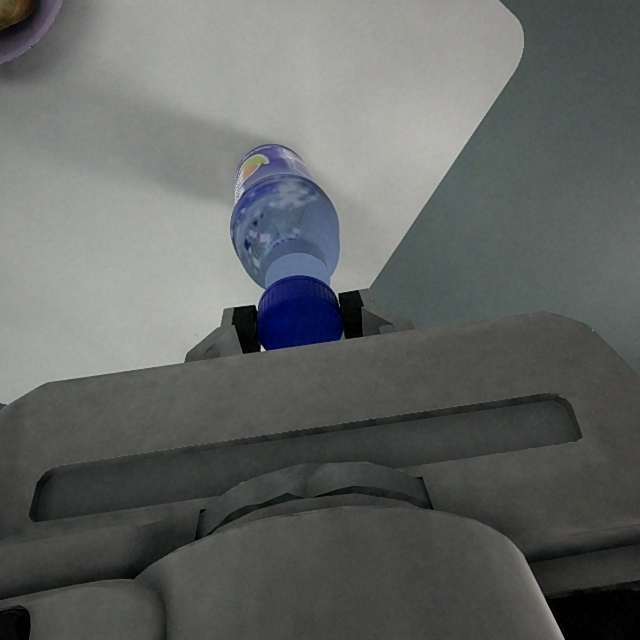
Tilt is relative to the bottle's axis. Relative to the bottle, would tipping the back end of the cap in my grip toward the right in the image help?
Yes
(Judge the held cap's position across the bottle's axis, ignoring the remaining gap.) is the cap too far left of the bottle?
yes
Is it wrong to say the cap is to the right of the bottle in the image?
Yes
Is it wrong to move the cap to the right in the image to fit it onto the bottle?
No
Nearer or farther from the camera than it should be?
farther
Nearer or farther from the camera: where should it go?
nearer
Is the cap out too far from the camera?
Yes
